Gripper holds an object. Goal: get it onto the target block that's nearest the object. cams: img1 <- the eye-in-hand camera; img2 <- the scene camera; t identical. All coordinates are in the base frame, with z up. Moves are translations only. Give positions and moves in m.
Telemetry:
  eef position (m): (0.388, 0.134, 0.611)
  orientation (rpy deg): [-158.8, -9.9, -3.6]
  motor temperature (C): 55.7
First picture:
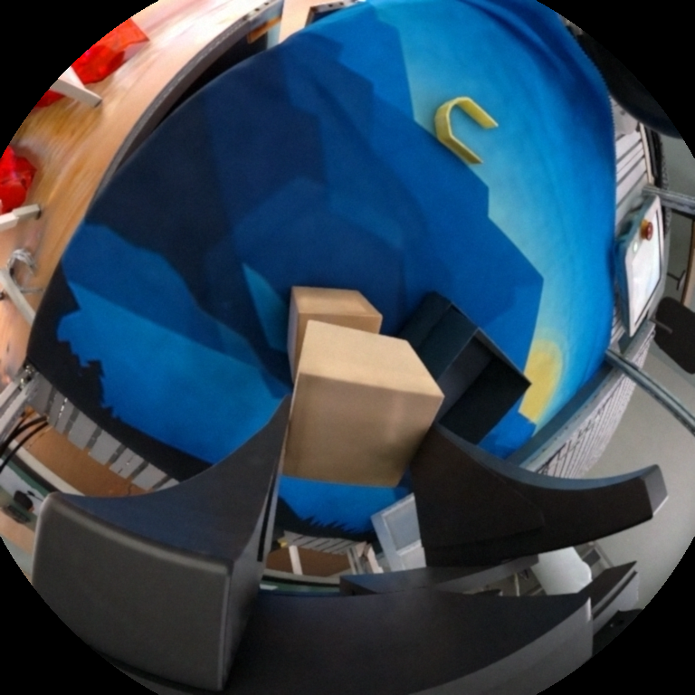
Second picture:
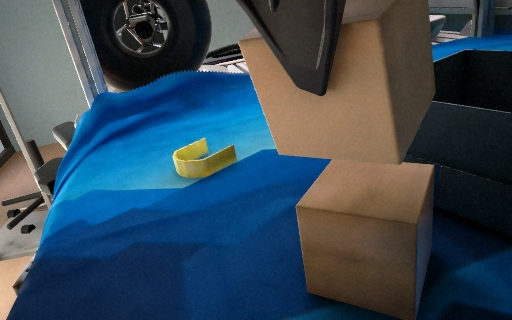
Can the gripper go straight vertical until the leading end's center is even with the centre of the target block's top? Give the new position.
(0.388, 0.134, 0.576)
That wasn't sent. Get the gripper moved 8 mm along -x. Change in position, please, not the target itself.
(-0.008, 0.000, 0.000)
